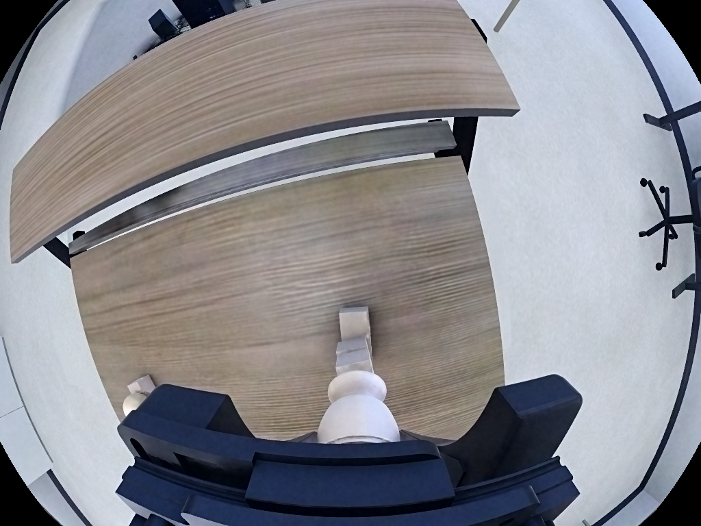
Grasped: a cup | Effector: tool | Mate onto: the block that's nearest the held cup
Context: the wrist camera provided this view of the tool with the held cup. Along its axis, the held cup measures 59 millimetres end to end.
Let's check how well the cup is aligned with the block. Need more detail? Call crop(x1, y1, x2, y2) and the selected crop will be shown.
crop(270, 320, 440, 490)
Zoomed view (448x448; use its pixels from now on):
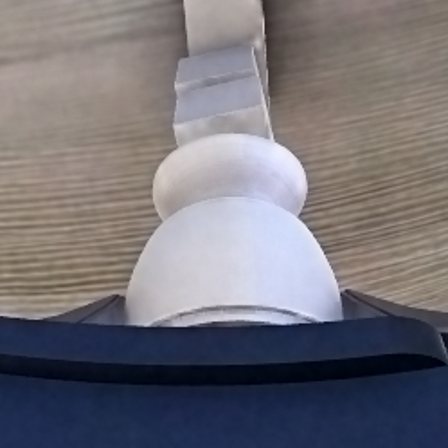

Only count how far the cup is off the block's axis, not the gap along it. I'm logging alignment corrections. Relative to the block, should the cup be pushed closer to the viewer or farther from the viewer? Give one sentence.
It should be pushed farther from the viewer.

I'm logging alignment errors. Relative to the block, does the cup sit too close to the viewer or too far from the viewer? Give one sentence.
It sits too close to the viewer.

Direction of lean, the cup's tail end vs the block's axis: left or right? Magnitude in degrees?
left, 0.9°

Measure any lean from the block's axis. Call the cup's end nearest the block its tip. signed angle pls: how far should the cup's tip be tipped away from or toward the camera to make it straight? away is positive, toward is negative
+14.9°

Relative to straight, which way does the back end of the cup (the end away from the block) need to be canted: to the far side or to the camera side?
Camera side

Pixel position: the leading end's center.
[229, 189]

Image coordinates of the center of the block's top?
[228, 157]

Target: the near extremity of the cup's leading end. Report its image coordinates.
[226, 131]

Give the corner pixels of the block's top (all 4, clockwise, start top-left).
[170, 126], [262, 105], [283, 186], [194, 205]

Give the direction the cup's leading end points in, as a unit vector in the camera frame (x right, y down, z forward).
[0.00, -0.29, 0.96]

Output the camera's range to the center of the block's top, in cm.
23.1 cm

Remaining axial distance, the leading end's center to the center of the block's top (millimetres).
34.3 mm

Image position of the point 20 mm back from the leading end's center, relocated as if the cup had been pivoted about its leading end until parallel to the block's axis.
[231, 227]

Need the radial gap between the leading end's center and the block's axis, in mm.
7.4 mm
